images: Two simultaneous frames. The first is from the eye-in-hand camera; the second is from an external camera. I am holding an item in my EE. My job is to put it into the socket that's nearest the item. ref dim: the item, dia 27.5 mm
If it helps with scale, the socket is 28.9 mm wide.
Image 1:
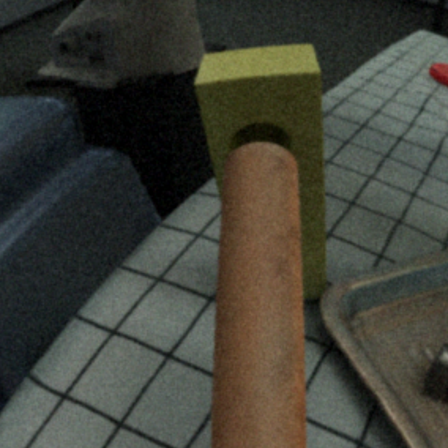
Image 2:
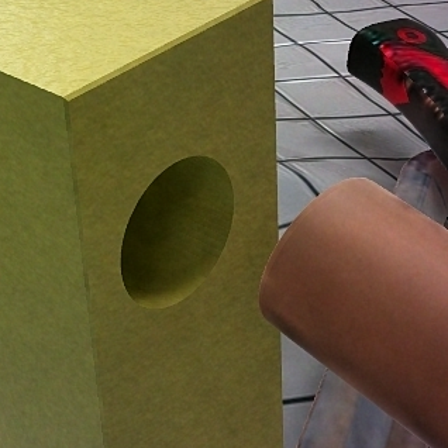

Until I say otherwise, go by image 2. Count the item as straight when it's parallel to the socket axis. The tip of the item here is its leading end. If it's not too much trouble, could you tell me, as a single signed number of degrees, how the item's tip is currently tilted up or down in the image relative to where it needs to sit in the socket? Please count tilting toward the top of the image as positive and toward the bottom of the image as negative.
+10°

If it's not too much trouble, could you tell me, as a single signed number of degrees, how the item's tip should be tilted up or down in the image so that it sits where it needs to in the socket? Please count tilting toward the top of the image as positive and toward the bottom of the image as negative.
-10°

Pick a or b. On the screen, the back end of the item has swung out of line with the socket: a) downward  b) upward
a

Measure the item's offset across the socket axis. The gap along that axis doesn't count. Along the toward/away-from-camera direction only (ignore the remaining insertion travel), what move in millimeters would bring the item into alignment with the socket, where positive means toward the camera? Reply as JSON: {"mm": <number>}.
{"mm": -5.3}

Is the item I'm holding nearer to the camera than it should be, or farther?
It's nearer than it should be.

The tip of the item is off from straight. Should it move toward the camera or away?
away

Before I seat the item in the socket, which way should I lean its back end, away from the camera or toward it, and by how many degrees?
Toward the camera, by 7 degrees.

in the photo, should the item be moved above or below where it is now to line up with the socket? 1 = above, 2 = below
2
